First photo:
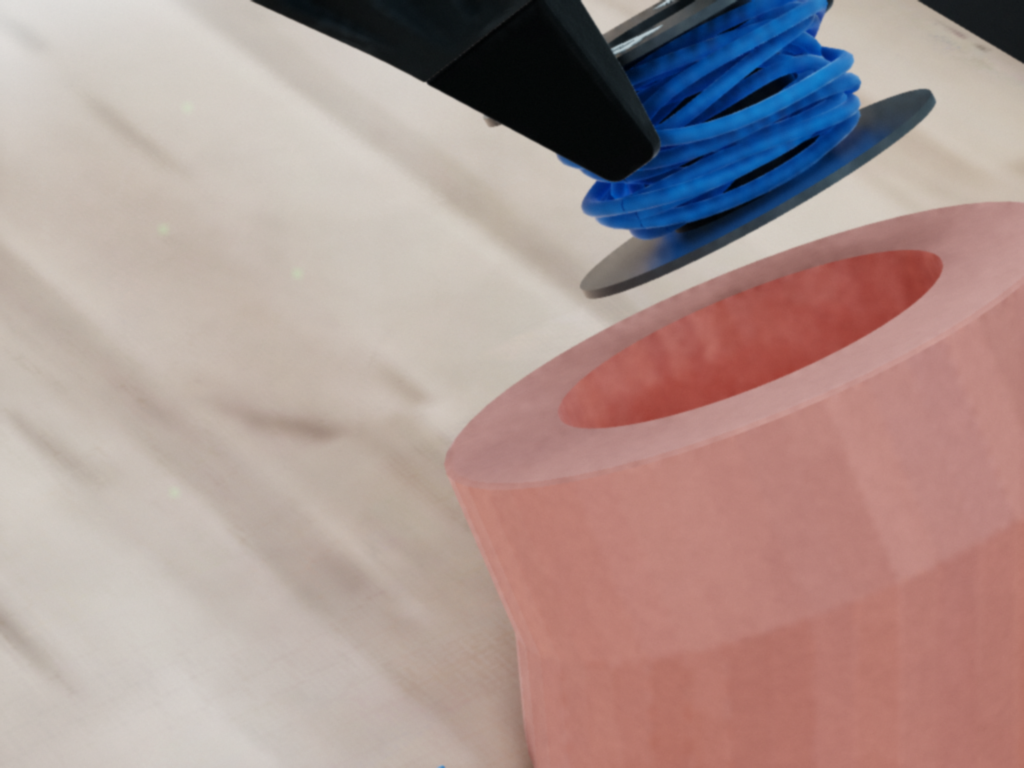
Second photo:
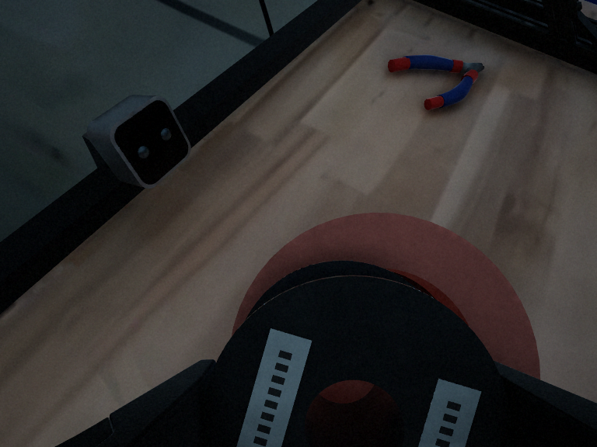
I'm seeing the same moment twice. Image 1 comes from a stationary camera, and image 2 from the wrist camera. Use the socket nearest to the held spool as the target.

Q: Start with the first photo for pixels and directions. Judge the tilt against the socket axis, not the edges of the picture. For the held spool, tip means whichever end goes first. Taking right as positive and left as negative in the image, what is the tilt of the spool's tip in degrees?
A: 7°
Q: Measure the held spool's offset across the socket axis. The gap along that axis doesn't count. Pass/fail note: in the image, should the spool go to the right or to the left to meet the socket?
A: To the left
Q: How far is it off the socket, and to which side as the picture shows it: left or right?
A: 10.9 mm to the right
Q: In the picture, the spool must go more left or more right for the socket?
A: More left
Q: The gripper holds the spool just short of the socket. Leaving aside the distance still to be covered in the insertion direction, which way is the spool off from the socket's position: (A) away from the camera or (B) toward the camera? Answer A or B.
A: A
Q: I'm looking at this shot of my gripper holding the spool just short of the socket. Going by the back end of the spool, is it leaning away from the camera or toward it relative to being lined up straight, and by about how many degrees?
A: Away from the camera, 4°
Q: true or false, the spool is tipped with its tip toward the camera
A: true
